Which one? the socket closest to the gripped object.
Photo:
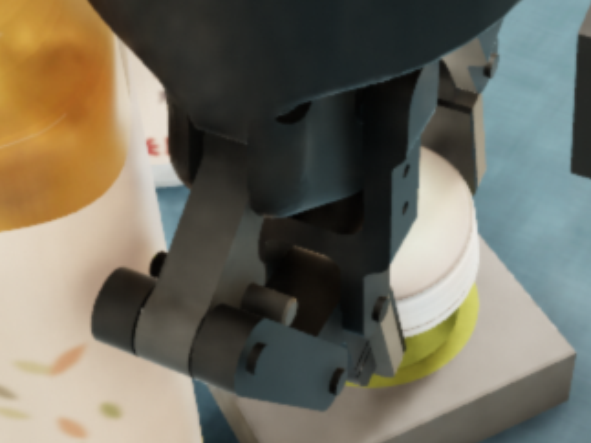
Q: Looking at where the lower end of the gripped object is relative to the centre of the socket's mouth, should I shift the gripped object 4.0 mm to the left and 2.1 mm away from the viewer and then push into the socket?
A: No. Tilt the gripped object's top 5° to the right and 15° away from the viewer, pivoting on its leading end. Then make that move, and guide it straight in.
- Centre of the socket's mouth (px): (371, 300)
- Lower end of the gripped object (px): (387, 256)
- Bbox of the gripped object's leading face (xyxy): [299, 177, 479, 339]
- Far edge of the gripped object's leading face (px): (384, 177)
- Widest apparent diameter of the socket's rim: 176 px
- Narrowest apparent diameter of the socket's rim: 136 px
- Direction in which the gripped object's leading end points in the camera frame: [0.18, 0.43, 0.88]
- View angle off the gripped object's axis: 27°
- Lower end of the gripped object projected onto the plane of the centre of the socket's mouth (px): (387, 307)
